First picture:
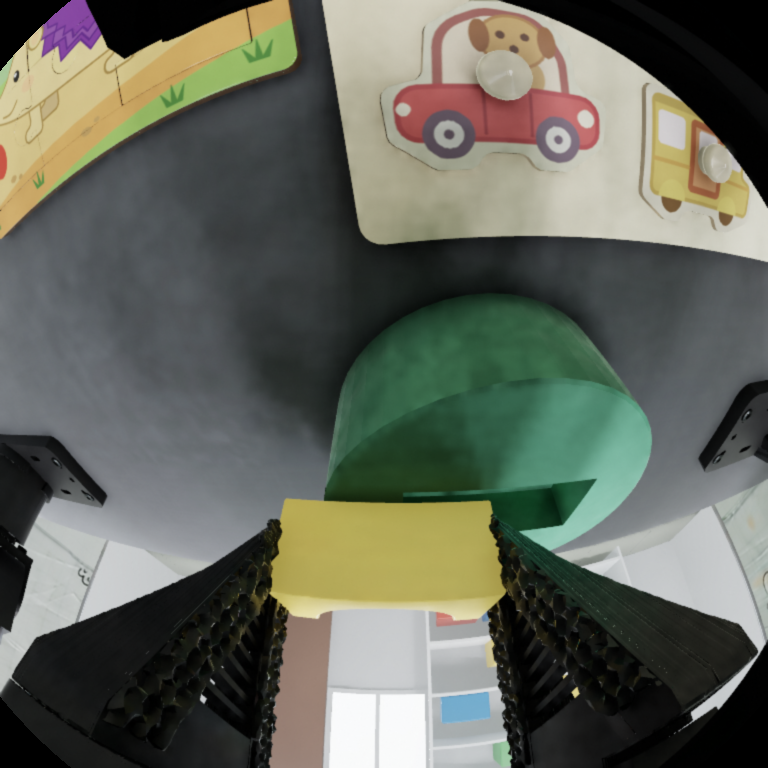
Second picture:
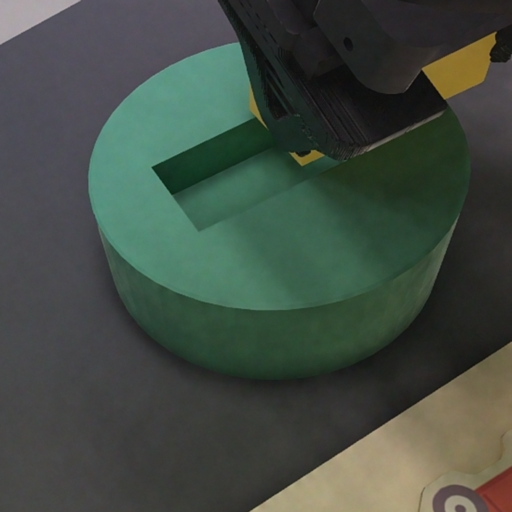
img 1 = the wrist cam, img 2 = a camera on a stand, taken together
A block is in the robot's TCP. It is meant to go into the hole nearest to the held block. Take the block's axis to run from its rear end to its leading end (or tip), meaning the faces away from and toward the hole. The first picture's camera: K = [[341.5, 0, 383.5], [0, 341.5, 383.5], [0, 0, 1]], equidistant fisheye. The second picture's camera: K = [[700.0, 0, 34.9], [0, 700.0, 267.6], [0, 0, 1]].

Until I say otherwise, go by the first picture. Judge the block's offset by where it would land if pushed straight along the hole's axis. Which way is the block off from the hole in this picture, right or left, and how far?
Left, 34 mm
